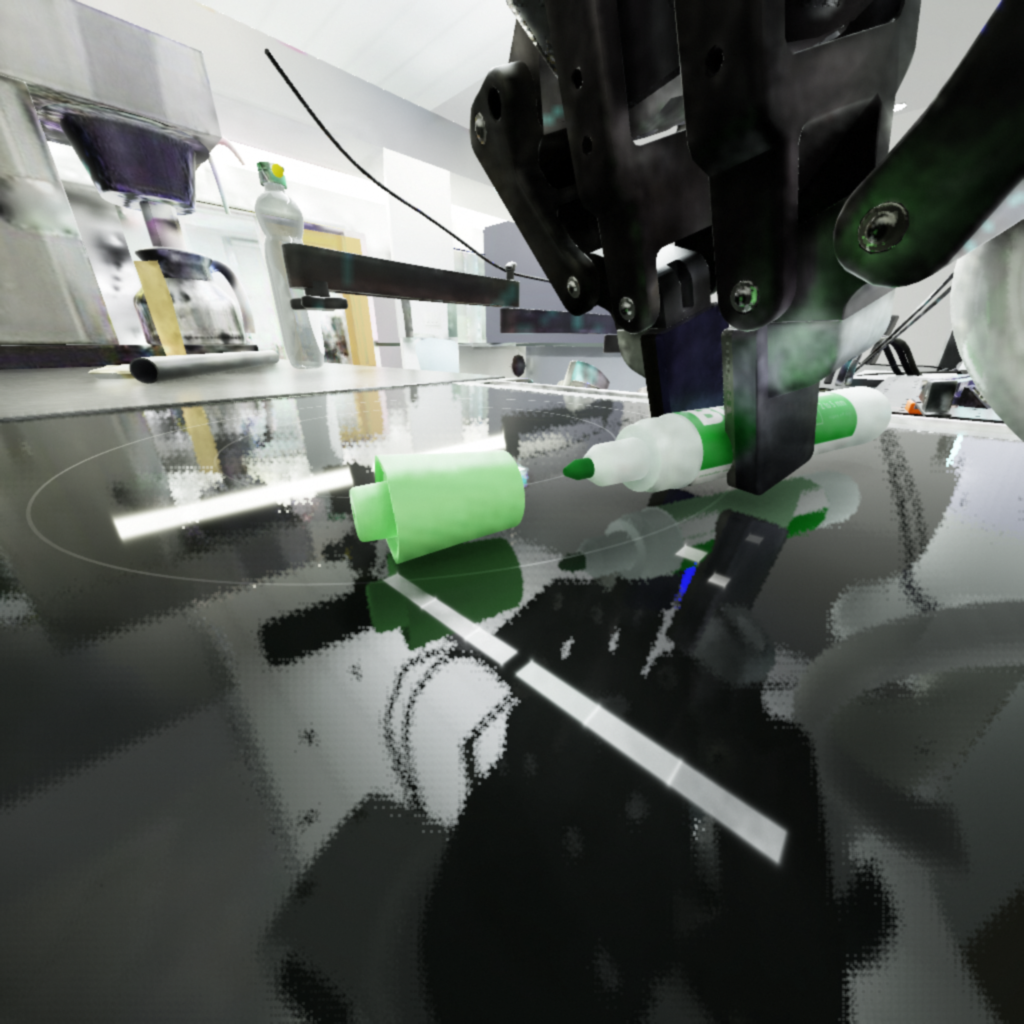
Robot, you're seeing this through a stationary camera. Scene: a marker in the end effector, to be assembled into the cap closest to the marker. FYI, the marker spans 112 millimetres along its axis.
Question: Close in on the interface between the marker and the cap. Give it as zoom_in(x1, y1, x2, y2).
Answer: zoom_in(460, 340, 740, 620)
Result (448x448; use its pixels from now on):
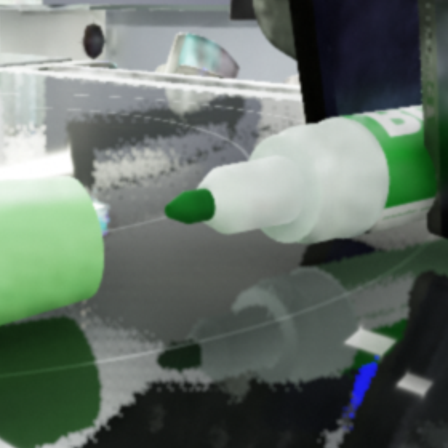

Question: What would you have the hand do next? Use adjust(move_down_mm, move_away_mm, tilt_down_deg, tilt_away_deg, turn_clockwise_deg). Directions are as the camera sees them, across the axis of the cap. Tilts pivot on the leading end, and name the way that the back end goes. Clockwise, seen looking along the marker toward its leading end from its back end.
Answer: adjust(1.4, 1.3, 1, 0, 0)

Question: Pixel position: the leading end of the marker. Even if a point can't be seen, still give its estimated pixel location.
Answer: [167, 211]

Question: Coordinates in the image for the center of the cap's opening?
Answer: [74, 238]

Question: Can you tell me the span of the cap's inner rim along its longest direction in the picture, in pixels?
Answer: 112 px

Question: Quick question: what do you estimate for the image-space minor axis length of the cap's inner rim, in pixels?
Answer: 47 px

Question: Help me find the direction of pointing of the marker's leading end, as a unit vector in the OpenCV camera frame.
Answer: [-0.89, 0.20, -0.41]

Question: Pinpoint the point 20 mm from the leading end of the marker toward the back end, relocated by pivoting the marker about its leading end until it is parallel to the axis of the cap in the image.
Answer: [284, 192]

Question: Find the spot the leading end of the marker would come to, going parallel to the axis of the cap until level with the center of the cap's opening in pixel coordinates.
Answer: [76, 226]
